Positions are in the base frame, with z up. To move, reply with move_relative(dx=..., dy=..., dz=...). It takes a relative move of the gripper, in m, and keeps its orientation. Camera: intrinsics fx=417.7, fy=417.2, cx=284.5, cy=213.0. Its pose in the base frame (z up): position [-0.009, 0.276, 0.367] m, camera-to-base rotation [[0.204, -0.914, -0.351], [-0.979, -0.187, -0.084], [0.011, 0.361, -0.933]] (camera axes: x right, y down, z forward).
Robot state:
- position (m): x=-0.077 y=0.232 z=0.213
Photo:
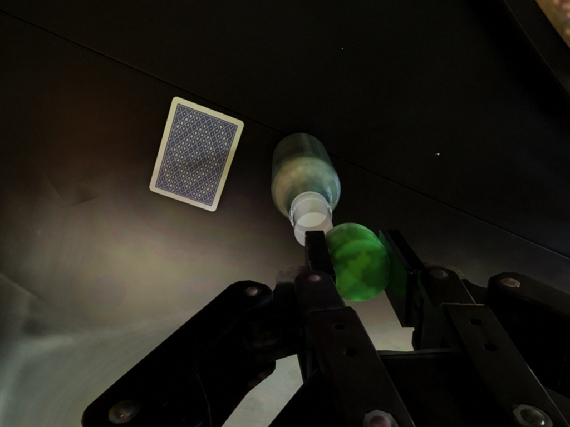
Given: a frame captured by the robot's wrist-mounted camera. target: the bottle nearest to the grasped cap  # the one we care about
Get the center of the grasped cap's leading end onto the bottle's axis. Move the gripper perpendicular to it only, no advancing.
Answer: move_relative(dx=-0.012, dy=0.009, dz=0.000)
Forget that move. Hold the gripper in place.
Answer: move_relative(dx=0.000, dy=0.000, dz=0.000)
